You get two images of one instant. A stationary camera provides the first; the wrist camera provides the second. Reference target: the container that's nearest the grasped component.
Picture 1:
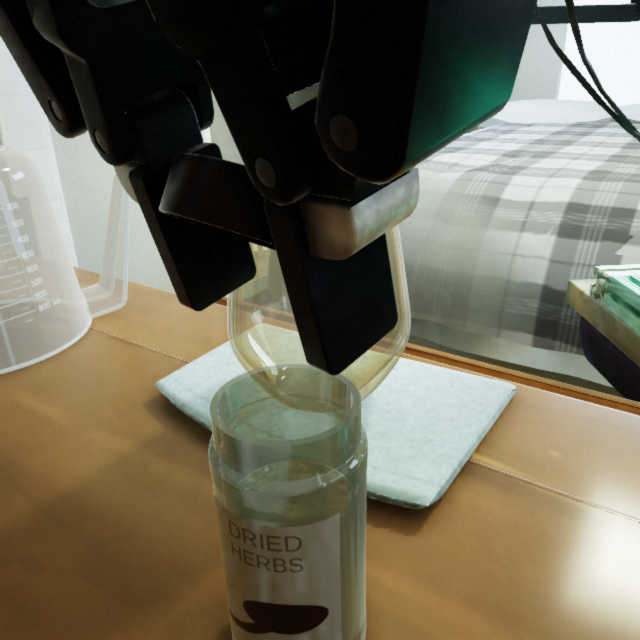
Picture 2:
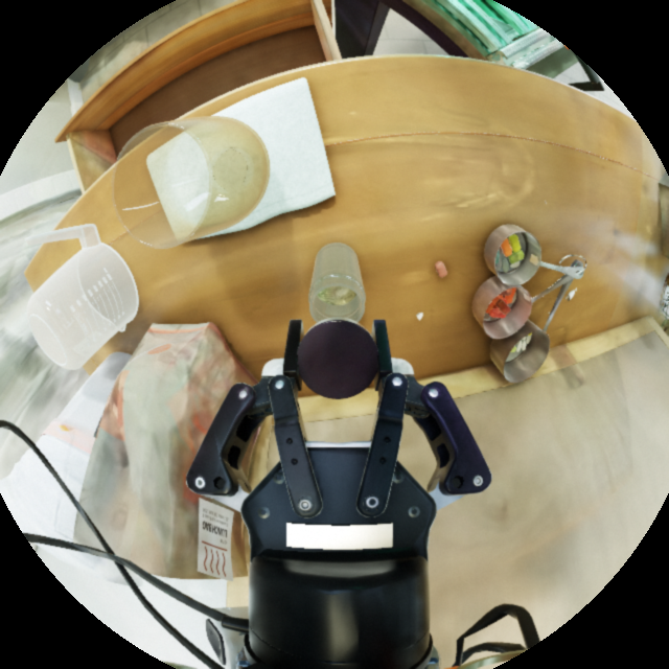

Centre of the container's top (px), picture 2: (337, 308)
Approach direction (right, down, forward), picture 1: [0.03, 0.91, 0.41]
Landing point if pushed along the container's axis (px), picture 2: (337, 314)
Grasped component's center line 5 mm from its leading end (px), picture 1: (265, 220)
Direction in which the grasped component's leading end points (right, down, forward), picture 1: [-0.30, 0.95, 0.07]
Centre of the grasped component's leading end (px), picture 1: (259, 242)
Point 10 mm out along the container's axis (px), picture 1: (283, 365)
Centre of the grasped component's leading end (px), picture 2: (337, 355)
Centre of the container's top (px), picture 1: (285, 400)
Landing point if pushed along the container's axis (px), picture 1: (271, 408)
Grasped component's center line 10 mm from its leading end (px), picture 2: (337, 360)

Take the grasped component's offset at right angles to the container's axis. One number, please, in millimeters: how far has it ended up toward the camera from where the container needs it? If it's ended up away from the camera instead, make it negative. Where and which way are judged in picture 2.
-4.9 mm

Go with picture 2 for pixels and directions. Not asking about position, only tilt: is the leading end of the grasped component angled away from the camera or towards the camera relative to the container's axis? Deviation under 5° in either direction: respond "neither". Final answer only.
Away
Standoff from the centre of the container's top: 42.6 mm
